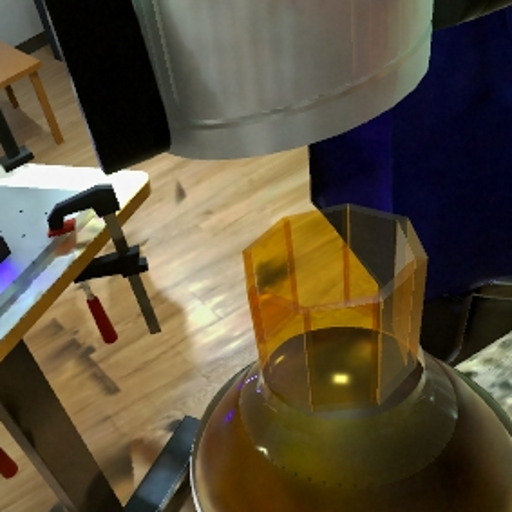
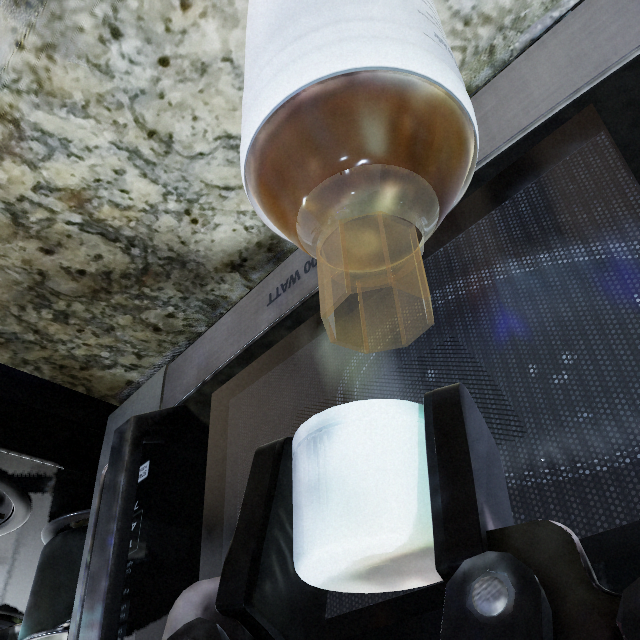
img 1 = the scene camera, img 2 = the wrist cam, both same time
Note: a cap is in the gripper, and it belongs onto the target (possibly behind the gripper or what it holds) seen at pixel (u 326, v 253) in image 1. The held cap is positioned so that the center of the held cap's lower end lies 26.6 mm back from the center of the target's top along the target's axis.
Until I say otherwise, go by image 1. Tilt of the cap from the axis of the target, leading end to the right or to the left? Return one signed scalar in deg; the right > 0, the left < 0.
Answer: 0
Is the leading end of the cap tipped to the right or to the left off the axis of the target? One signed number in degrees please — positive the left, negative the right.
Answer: 0
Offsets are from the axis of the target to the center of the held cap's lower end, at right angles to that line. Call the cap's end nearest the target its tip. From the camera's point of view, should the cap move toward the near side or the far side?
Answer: Toward the far side.
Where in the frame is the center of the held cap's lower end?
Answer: (273, 87)
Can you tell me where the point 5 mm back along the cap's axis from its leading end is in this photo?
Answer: (268, 40)
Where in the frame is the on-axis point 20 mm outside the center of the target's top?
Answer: (319, 122)
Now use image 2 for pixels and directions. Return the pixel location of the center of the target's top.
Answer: (378, 320)
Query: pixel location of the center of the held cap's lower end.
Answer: (370, 439)
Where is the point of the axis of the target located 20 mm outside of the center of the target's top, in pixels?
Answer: (390, 399)
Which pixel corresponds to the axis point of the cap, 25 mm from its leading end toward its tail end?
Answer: (386, 573)
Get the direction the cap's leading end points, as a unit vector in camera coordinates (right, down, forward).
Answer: [-0.06, -0.78, 0.63]
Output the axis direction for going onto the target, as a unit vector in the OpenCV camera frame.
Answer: [-0.06, -0.78, 0.62]
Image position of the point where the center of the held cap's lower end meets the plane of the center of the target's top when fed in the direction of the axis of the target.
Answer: (357, 330)
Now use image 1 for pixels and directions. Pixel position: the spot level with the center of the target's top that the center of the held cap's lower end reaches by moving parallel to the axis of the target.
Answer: (292, 270)
